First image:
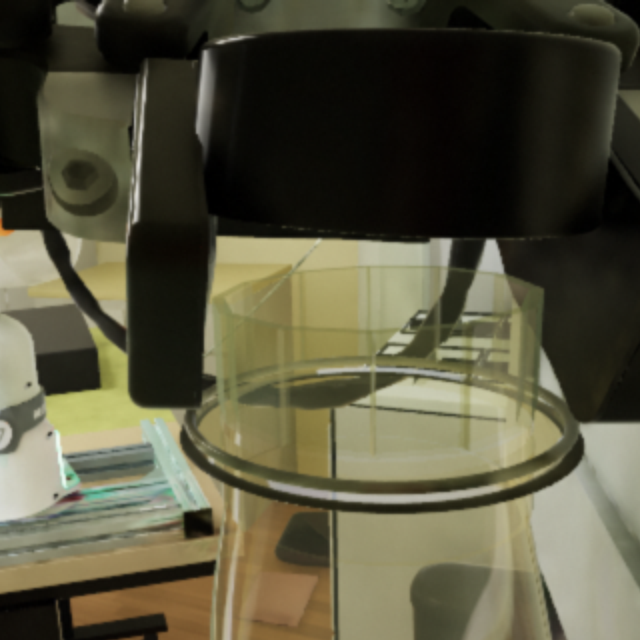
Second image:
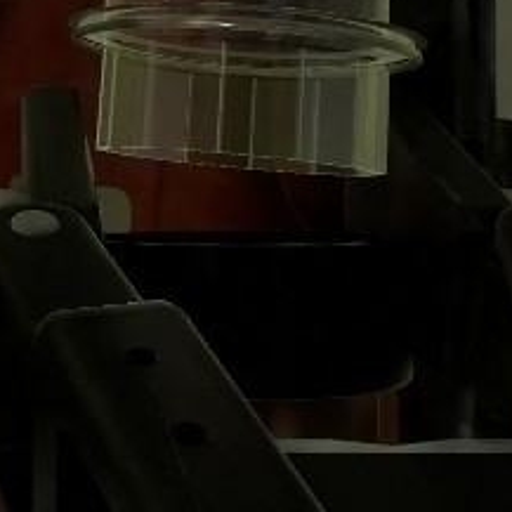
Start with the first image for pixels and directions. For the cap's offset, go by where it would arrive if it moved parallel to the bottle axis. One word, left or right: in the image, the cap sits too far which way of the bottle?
right
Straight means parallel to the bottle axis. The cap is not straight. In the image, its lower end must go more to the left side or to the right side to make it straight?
right
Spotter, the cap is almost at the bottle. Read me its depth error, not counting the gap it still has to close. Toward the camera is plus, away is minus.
+1.5 mm
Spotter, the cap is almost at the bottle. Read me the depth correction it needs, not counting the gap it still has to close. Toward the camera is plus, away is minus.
-1.5 mm
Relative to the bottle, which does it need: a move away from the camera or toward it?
away
